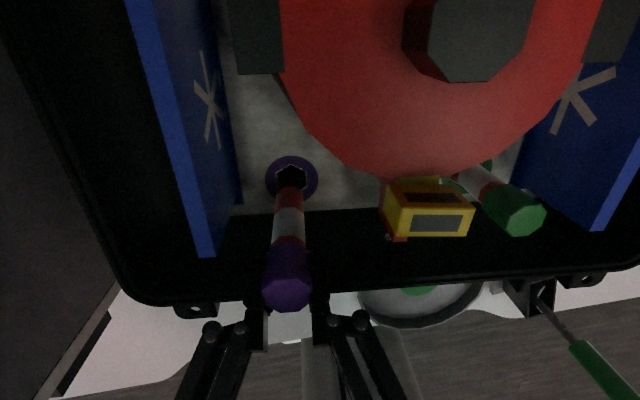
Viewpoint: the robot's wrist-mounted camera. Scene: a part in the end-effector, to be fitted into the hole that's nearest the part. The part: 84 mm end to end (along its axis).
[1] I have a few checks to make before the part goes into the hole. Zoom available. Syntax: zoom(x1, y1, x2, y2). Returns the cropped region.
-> zoom(250, 130, 360, 240)
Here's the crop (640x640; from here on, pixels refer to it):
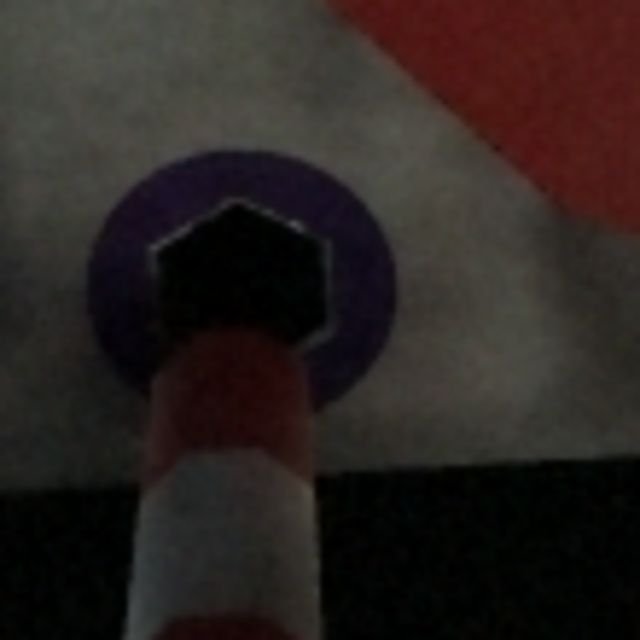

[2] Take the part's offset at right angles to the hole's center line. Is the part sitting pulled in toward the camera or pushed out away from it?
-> Pushed out away from the camera, 6 mm.

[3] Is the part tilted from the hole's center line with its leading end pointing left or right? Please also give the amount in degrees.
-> right, 1°

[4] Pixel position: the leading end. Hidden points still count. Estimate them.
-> (234, 356)

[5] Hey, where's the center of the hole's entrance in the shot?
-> (242, 295)

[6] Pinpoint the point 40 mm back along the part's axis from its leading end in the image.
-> (228, 575)

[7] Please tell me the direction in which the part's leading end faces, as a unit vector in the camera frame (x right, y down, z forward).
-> [-0.07, -0.50, 0.86]

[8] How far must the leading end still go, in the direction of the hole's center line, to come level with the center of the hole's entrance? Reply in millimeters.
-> 3 mm

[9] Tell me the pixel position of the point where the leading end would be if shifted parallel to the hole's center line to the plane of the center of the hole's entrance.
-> (234, 343)

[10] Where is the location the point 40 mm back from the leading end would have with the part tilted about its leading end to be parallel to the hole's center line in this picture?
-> (232, 573)

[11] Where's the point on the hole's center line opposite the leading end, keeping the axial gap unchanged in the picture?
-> (242, 308)
